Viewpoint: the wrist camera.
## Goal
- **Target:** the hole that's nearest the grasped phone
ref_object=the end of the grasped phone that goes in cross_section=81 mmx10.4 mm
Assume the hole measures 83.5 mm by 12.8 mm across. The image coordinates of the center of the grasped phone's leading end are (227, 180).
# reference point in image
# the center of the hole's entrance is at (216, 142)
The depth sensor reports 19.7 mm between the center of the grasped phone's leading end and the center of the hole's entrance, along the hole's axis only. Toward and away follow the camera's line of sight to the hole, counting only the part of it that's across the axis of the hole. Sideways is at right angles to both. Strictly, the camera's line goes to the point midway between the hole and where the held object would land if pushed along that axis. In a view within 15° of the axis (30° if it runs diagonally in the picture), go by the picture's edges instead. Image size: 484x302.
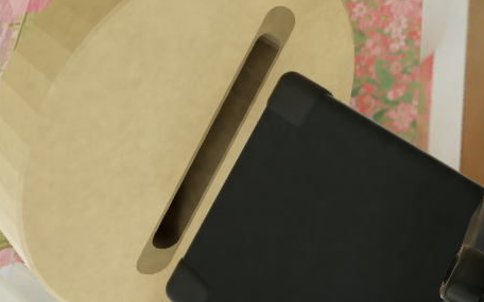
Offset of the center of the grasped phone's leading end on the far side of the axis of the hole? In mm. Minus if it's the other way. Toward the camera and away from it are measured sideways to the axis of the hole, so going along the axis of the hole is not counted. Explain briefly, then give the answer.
Leading end at (227, 180), hole at (216, 142)
Gap along the axis ≈ 19.7 mm
Pushed straight in, it lands at (190, 150)
Its miss has a component of 15.5 px toward the camera
Scale that way ≈ 1.92 px/mm
Offset = 15.5 / 1.92 = 8.1 mm
Answer: -8.1

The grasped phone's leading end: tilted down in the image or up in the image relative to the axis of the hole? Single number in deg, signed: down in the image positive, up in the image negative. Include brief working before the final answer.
Leading end at (227, 180)
50 mm back along its center line: (344, 275)
If it were straight, that would be at (344, 275)
The difference has a component of 0.1 px down in the image
At about 3.82 px/mm, that's 0.1 / 3.82 = 0.0 mm
Its tail end leans asin(0.0 / 50) = 0° that way
Answer: 0

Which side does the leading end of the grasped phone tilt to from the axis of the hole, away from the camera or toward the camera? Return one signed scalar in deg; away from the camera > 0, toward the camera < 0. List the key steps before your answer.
If it were straight, the grasped phone would be seen about 53° from end-on
It's seen about 53° from end-on
Its tail end leans 53 - 53 = 0°
Answer: 0

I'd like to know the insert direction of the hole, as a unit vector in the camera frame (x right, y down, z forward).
[-0.67, -0.38, 0.64]

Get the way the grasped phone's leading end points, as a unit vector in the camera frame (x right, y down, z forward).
[-0.67, -0.38, 0.64]
